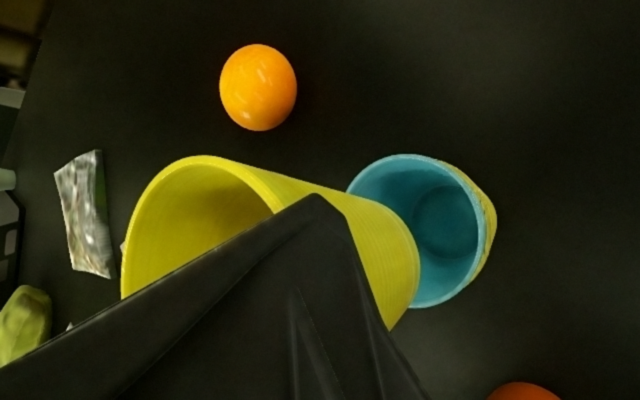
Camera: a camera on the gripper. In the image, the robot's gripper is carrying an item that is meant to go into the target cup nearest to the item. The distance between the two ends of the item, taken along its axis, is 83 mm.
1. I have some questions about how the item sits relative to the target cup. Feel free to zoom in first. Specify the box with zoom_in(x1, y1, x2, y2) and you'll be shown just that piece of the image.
zoom_in(250, 90, 560, 400)
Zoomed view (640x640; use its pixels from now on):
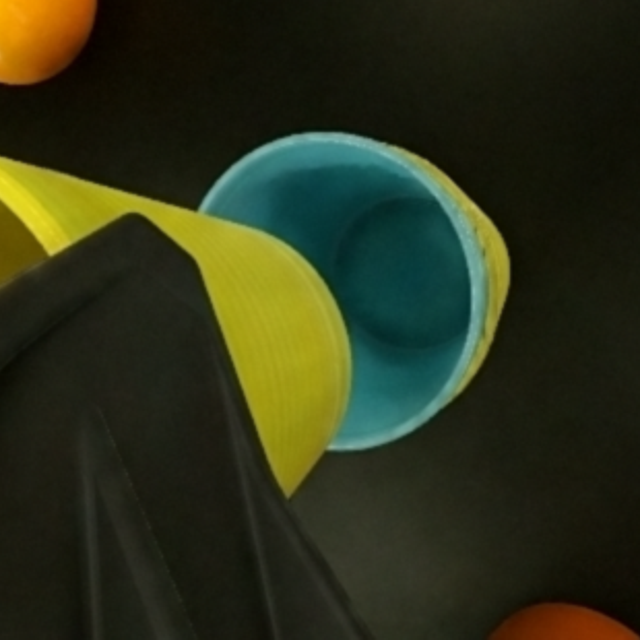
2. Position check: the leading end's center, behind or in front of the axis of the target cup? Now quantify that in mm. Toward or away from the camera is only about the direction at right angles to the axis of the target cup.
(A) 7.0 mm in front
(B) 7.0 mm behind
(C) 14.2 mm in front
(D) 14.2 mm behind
B
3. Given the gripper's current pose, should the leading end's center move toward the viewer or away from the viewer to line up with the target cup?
toward
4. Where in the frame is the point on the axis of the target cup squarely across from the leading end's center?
(244, 303)
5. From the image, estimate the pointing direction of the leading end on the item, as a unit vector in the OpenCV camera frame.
[0.59, -0.01, 0.81]
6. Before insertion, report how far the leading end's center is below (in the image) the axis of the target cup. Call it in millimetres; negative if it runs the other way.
9.1
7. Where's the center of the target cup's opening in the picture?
(312, 290)
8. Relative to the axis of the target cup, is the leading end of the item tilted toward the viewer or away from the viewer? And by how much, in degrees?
0.0 degrees
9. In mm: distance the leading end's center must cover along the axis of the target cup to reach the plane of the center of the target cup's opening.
35.1 mm
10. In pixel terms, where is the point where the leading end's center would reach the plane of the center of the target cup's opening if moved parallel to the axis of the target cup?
(297, 333)
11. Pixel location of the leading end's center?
(227, 353)
